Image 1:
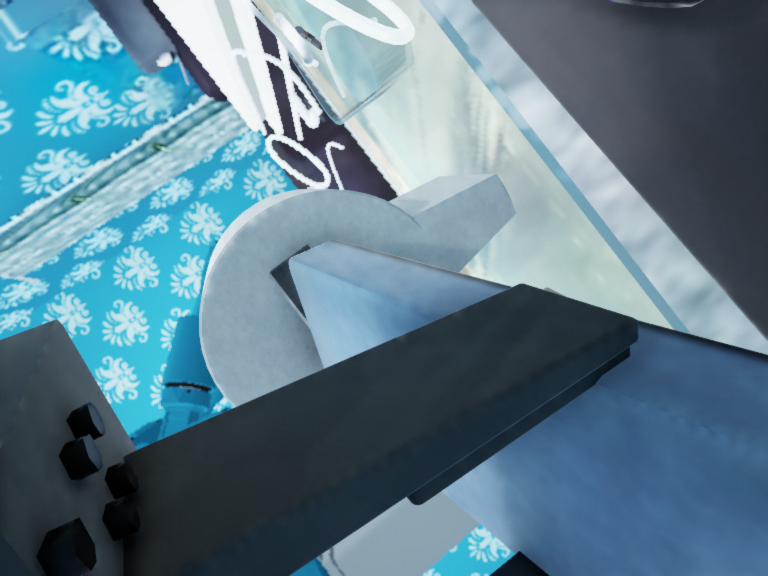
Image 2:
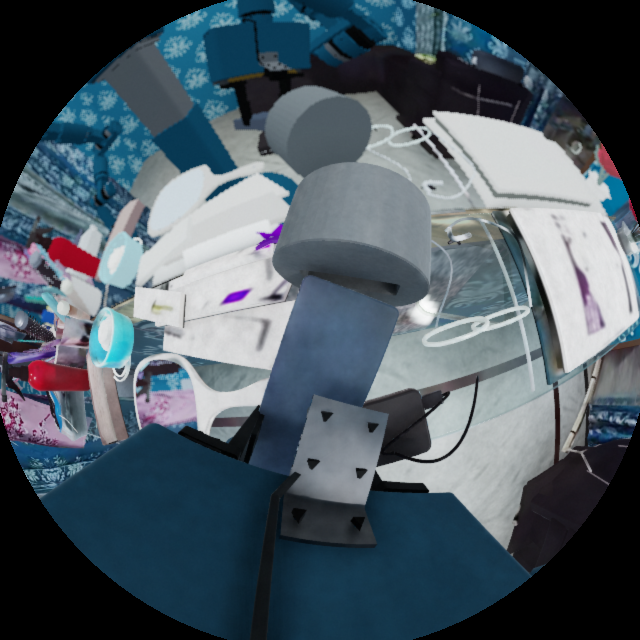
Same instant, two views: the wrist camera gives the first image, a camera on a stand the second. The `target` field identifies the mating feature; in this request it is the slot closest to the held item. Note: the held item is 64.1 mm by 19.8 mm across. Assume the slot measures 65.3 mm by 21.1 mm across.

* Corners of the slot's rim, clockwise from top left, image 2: [298, 269], [400, 285], [395, 295], [305, 281]
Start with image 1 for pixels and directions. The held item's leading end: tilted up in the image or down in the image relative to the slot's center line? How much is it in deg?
Up, 2 degrees
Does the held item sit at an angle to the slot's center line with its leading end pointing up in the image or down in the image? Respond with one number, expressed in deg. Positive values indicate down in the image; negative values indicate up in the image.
-2
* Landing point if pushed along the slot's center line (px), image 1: [328, 318]
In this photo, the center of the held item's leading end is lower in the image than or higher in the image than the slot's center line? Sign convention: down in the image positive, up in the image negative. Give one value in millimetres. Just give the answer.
-1.8
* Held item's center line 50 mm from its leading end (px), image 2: [326, 364]
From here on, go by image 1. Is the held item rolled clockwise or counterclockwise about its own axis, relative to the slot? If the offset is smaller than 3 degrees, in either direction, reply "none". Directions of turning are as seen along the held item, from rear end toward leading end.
Clockwise
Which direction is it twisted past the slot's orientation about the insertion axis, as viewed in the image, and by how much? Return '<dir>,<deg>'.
clockwise,16
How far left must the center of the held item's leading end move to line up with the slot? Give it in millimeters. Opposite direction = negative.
-3.6
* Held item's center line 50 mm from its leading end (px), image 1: [411, 368]
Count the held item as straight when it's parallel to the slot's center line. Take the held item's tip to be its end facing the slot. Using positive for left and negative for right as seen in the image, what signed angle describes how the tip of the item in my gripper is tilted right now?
15°
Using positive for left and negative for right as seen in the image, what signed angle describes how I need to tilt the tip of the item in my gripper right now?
-15°
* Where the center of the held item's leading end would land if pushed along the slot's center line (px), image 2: [354, 282]
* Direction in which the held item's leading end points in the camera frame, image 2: [0.34, -0.94, -0.06]
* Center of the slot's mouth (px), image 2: [349, 282]
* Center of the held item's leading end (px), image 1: [332, 322]
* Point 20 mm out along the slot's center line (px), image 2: [343, 311]
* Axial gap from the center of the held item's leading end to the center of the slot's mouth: 6.5 mm
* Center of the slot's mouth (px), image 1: [337, 321]
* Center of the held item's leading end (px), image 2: [352, 291]
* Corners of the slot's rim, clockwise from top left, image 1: [266, 273], [312, 240], [399, 363], [360, 394]
